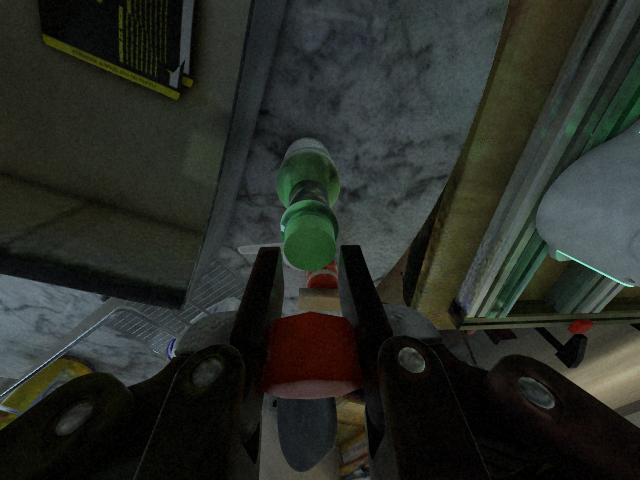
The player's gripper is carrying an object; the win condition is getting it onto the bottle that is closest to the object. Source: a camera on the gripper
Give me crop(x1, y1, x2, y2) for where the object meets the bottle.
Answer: crop(180, 180, 450, 450)
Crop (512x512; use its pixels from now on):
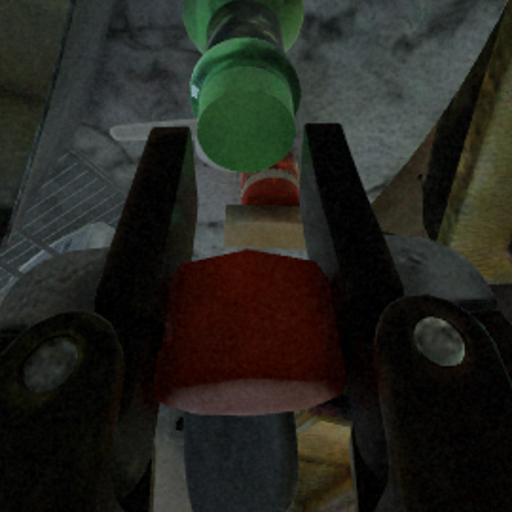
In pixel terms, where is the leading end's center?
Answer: [249, 288]
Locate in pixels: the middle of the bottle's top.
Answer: [246, 134]
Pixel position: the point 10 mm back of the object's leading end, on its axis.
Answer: [250, 367]
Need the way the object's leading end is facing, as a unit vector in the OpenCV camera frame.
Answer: [-0.04, -0.72, 0.69]
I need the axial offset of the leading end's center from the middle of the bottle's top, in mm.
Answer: 37.8 mm
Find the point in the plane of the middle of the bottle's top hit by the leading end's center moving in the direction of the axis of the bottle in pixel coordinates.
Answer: [245, 139]
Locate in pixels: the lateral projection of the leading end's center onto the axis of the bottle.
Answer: [250, 281]
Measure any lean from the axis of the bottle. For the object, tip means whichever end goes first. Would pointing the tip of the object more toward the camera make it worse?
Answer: Yes
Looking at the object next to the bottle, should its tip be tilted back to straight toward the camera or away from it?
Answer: Its tip should be tilted back away from the camera.
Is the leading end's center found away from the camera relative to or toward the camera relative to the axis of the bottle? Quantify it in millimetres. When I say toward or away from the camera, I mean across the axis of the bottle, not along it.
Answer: Away, 1.6 mm
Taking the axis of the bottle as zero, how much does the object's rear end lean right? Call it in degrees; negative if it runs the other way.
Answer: -1
